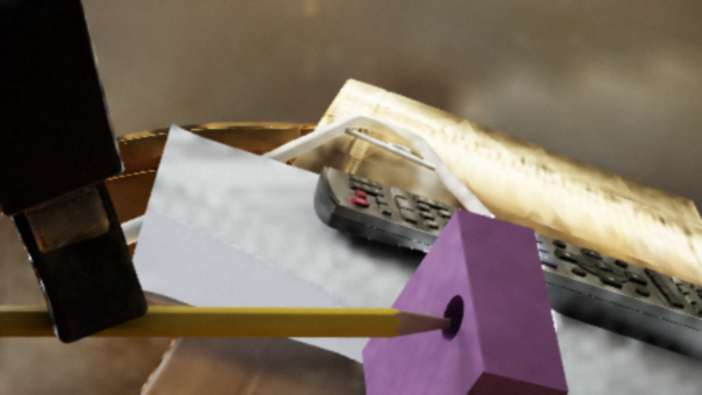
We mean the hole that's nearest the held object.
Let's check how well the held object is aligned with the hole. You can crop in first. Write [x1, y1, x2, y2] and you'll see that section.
[350, 245, 500, 395]
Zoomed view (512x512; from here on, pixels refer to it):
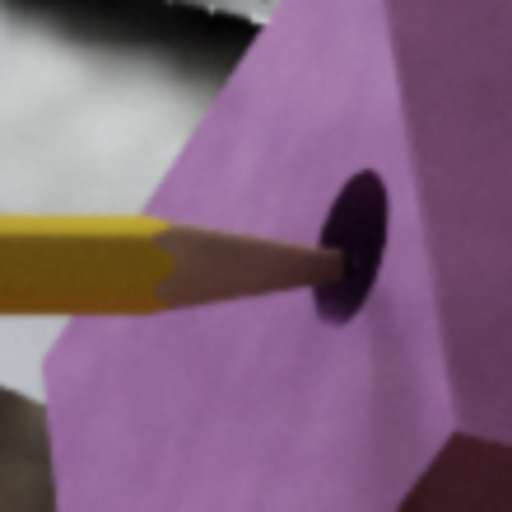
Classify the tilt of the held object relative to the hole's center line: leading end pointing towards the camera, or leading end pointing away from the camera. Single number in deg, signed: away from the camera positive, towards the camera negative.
-1
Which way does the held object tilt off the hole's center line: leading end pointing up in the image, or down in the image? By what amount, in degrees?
13° up
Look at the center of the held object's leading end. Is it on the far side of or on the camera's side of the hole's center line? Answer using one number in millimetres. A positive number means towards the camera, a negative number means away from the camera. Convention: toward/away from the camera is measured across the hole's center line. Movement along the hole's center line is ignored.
5
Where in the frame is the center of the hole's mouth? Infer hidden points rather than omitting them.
(350, 249)
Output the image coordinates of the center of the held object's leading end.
(357, 266)
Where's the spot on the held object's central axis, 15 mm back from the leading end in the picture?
(169, 266)
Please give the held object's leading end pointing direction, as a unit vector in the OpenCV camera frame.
[0.95, 0.02, 0.32]
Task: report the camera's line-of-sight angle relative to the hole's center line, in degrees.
66
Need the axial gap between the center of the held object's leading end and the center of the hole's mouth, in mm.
1
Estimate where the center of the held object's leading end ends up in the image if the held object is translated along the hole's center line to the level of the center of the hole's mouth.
(374, 270)
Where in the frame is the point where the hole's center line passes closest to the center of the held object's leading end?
(333, 245)
